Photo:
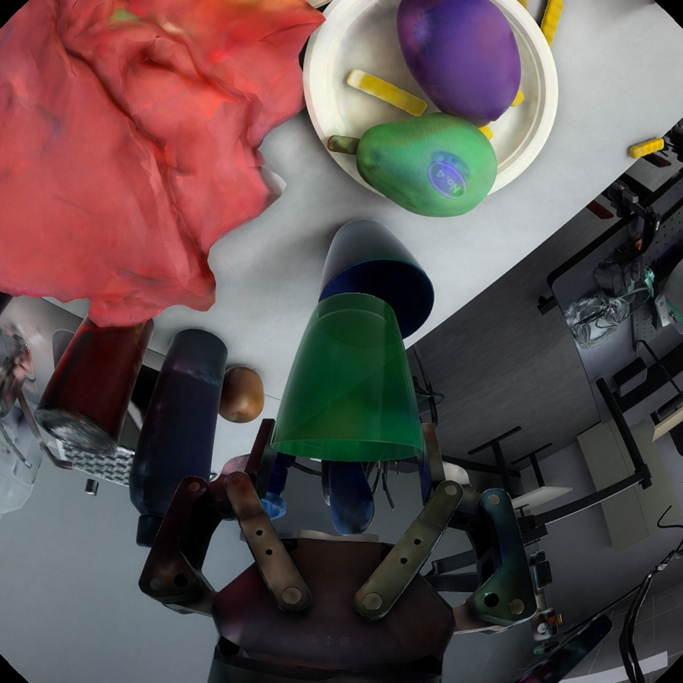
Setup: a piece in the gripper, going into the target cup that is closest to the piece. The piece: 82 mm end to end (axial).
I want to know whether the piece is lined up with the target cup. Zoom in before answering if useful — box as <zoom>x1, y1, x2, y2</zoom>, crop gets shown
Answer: <zoom>140, 240, 510, 610</zoom>
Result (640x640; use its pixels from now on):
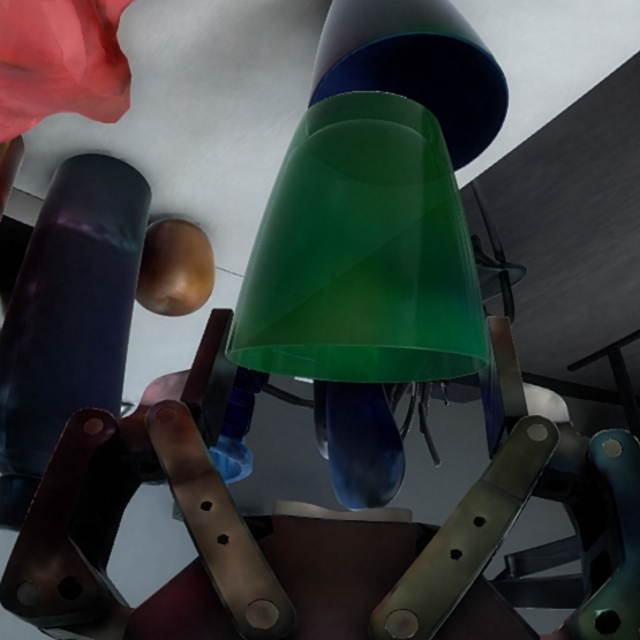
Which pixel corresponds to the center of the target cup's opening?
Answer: [410, 117]
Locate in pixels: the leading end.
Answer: [369, 131]
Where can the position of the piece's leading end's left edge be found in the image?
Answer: [299, 136]
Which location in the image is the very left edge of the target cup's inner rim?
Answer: [312, 135]
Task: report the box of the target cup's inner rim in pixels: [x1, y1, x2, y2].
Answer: [312, 34, 505, 182]
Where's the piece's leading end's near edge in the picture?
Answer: [355, 89]
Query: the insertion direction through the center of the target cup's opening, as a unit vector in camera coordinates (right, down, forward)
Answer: [-0.08, -0.74, 0.67]
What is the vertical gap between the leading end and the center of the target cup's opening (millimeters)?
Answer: 12
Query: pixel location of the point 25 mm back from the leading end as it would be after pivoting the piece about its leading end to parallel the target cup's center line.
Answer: [376, 185]
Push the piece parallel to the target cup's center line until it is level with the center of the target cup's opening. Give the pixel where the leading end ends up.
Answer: [365, 109]
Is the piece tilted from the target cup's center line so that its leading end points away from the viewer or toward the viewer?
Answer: toward
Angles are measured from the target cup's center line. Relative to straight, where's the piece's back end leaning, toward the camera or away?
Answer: It's leaning away from the camera.
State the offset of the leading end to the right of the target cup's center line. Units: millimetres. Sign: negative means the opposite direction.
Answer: -16
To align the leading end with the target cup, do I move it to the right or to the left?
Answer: right
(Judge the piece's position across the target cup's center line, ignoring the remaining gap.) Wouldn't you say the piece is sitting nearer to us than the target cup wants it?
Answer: Yes
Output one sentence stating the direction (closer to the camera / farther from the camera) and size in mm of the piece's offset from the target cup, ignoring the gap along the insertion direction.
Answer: The piece is 8 mm closer to the camera.
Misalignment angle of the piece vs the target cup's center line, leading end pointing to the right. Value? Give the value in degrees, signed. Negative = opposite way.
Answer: +9
